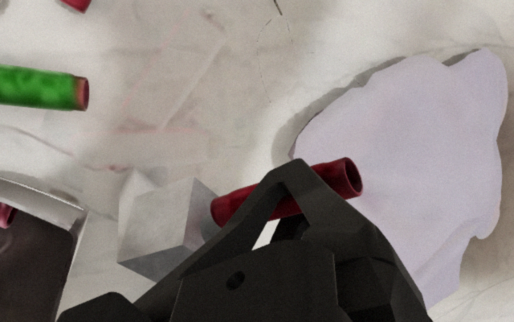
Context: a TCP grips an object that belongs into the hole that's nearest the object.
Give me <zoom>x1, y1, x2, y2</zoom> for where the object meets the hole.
<zoom>150, 80, 370, 300</zoom>
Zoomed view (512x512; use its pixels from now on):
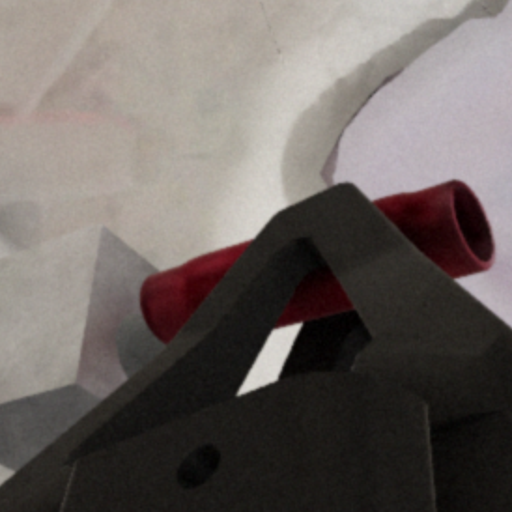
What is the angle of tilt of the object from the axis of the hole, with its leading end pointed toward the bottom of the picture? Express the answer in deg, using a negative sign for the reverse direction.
-1
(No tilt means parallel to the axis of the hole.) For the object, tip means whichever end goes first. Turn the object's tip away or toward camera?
toward
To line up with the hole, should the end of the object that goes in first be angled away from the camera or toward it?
toward
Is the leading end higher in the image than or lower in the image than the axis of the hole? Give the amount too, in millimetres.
6.6 mm higher
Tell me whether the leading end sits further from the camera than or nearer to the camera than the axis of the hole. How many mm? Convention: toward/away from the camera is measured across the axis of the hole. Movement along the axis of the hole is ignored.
1.6 mm further
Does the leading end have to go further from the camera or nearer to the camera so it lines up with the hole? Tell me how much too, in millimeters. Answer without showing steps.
1.6 mm nearer
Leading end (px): x=167, y=311
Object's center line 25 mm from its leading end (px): x=286, y=277
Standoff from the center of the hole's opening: 5.4 mm
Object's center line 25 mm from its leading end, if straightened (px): x=292, y=273
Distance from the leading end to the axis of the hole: 6.8 mm
